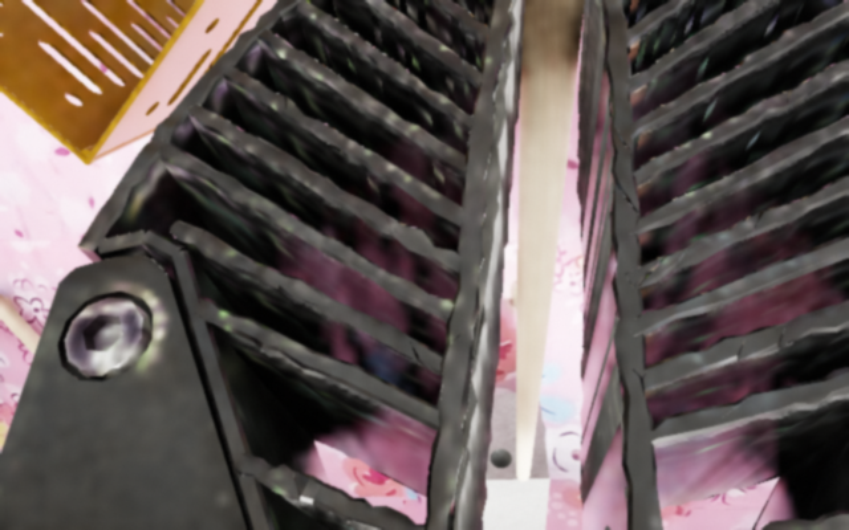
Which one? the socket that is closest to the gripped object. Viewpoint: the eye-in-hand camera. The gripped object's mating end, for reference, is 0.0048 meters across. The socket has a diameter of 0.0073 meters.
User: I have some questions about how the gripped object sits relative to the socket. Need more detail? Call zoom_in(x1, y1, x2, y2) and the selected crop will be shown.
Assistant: zoom_in(450, 390, 590, 530)
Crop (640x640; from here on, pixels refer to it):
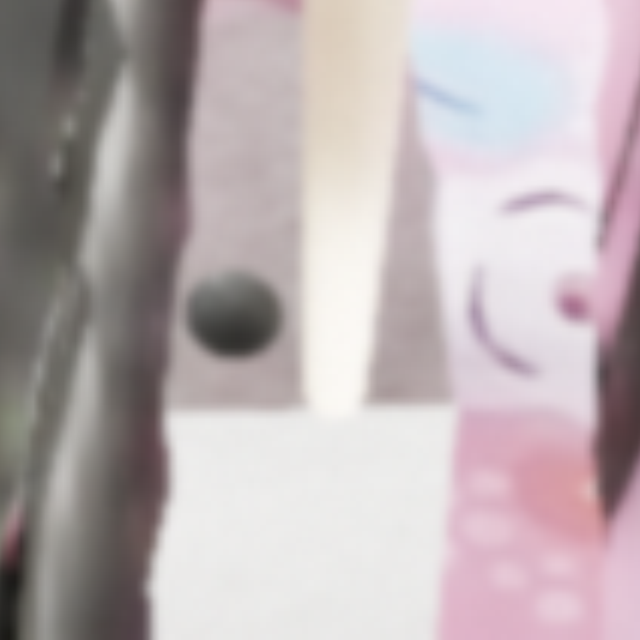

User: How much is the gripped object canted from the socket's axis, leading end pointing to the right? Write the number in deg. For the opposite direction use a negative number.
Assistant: 0.1

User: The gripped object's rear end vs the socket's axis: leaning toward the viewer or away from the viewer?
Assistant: Toward

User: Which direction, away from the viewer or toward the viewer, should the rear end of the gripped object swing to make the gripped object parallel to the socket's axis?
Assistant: Away
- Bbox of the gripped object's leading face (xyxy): [302, 360, 364, 422]
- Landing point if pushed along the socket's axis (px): (332, 413)
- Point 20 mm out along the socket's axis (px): (232, 169)
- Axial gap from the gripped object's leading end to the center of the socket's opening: 3 mm
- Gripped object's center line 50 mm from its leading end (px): (347, 166)
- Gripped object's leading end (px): (333, 391)
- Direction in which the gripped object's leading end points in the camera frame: [0.10, 0.52, 0.85]

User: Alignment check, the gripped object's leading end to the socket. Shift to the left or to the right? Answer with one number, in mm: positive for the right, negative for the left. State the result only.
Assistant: -7

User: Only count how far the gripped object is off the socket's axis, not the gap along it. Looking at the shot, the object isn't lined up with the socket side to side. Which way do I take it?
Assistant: Left

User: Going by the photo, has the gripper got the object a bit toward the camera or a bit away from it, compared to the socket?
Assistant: A bit toward the camera, 8 mm.

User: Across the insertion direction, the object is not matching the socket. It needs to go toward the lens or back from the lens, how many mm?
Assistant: Back from the lens, 8 mm.
